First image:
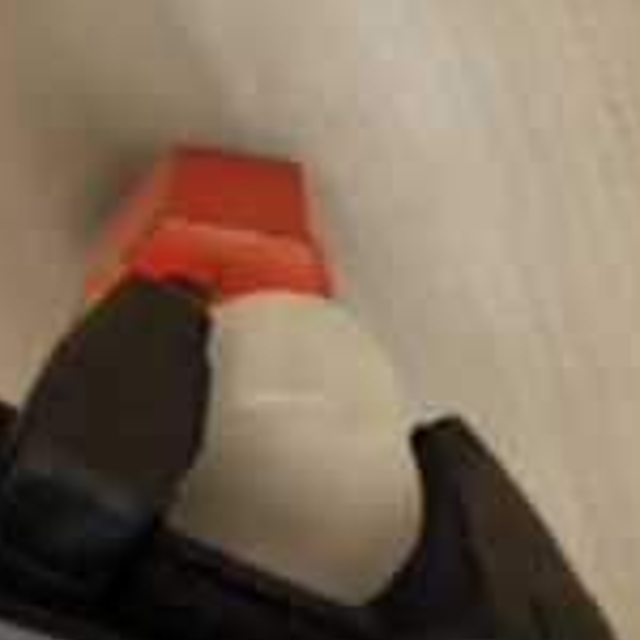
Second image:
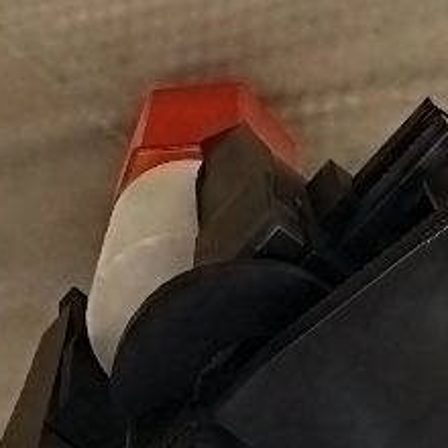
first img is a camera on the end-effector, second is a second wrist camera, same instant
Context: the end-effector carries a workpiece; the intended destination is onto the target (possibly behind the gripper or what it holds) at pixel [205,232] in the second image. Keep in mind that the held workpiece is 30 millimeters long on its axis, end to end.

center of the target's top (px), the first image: [213, 350]
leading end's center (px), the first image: [277, 396]
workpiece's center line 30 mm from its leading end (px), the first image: [285, 518]
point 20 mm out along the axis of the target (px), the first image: [210, 412]
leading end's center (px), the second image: [192, 238]
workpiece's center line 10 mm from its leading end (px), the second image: [190, 264]
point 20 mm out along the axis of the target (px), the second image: [202, 280]
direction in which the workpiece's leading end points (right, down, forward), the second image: [0.12, -0.20, 0.97]
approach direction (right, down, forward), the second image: [0.13, -0.20, 0.97]
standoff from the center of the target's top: 22 mm
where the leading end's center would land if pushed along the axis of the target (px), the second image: [196, 189]
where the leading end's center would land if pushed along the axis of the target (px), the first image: [272, 330]

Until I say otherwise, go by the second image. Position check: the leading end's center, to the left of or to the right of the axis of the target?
left

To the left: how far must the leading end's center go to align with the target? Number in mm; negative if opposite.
-2

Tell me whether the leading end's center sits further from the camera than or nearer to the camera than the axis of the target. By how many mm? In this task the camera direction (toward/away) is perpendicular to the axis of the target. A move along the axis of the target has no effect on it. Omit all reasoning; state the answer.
nearer, 9 mm

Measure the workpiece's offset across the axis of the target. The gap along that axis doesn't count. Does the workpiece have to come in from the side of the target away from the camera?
No
